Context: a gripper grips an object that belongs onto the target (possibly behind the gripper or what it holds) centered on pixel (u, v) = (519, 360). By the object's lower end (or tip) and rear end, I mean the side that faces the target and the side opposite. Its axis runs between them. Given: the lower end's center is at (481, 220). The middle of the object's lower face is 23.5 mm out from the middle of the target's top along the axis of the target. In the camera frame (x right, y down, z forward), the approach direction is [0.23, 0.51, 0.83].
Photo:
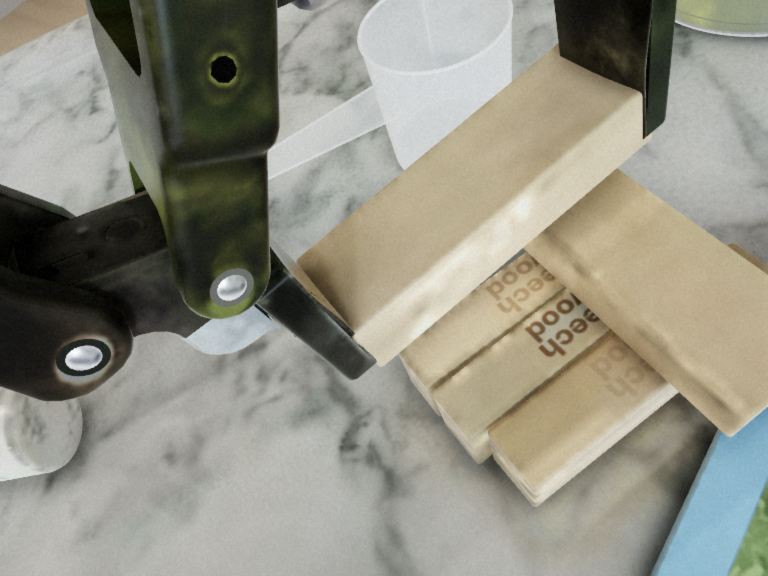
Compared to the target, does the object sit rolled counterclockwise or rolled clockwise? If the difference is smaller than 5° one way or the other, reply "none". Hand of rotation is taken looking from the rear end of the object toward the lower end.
none

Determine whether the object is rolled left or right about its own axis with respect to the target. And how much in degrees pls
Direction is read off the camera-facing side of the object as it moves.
0.8° right

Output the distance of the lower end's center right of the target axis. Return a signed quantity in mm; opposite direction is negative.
-6

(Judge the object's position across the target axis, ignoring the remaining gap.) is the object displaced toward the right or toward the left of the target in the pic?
toward the left

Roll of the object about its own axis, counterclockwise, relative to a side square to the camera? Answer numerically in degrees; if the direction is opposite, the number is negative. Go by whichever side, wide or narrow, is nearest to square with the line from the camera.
25.1

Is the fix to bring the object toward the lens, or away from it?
Toward the lens, 24 mm.

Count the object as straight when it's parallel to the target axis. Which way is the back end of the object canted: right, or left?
It's canted left.

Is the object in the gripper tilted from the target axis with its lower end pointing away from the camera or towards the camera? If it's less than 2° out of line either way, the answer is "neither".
neither
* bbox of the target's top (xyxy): [429, 287, 611, 441]
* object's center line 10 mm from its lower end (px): (471, 192)
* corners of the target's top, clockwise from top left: (429, 391), (564, 287), (611, 329), (469, 441)
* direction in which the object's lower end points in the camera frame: [0.36, 0.50, 0.79]
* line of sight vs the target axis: 22.9°
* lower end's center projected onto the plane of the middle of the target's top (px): (488, 276)
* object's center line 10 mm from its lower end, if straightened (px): (478, 191)
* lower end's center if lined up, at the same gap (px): (517, 313)
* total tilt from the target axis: 8.2°
